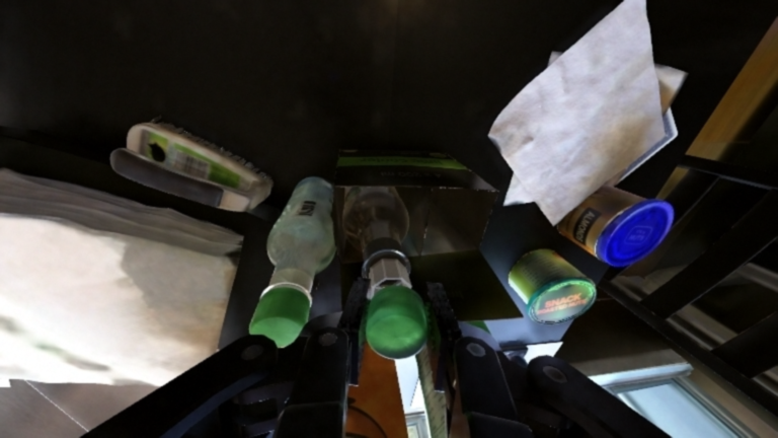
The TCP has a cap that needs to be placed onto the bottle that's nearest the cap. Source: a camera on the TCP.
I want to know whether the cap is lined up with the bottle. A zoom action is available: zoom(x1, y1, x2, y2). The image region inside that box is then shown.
zoom(330, 260, 450, 380)
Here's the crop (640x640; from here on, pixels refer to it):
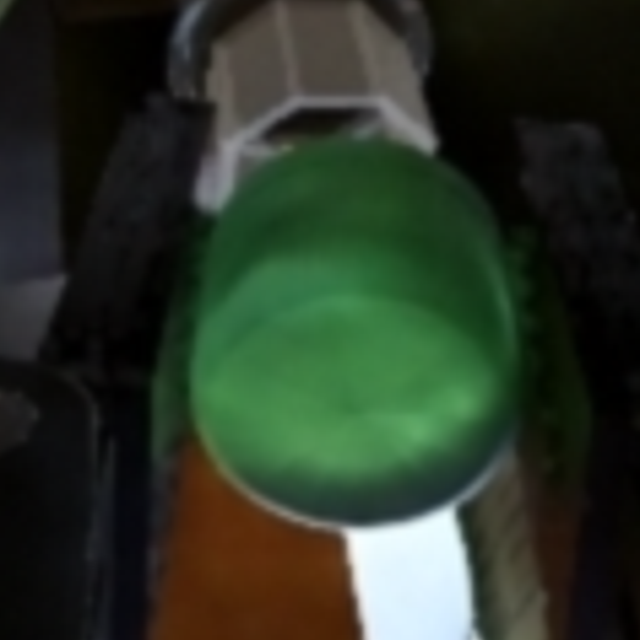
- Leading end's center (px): (356,260)
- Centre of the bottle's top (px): (325,176)
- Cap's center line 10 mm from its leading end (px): (356,344)
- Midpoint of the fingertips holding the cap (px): (358,208)
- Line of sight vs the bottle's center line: 47°
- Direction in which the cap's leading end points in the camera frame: [0.03, -0.30, 0.95]
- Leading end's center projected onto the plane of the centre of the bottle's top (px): (345,212)
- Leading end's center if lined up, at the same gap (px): (335,224)

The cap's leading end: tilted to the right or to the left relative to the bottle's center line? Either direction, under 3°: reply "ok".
Right

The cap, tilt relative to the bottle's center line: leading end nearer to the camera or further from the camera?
Further

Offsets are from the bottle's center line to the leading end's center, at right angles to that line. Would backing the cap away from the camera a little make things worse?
Yes
